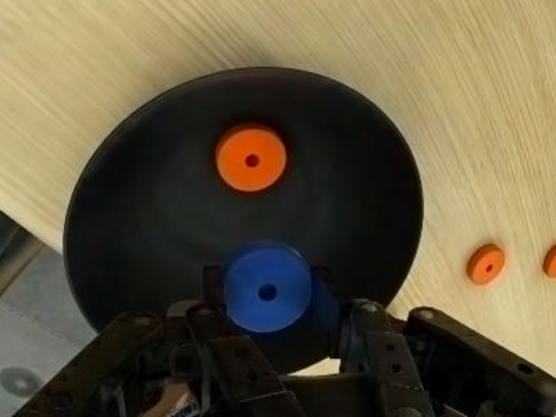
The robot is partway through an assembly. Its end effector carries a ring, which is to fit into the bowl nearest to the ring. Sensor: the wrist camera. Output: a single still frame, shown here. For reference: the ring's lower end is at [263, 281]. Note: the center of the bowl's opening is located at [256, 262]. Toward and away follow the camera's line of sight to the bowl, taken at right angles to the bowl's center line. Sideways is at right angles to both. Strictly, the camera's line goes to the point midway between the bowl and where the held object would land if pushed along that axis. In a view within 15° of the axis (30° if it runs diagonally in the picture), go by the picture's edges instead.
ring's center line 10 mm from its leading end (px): [267, 292]
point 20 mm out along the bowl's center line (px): [267, 289]
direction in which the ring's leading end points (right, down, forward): [-0.04, -0.37, 0.93]
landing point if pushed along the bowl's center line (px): [255, 259]
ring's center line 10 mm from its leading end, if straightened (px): [269, 296]
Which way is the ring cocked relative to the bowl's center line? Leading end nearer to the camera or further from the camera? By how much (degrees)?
further, 13.2°
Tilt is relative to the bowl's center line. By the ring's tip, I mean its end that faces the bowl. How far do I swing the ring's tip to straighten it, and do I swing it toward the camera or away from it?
13.2°, toward the camera
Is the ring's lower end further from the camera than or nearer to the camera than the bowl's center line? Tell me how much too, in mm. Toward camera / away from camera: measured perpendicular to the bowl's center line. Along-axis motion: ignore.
nearer, 2 mm
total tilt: 13.2°
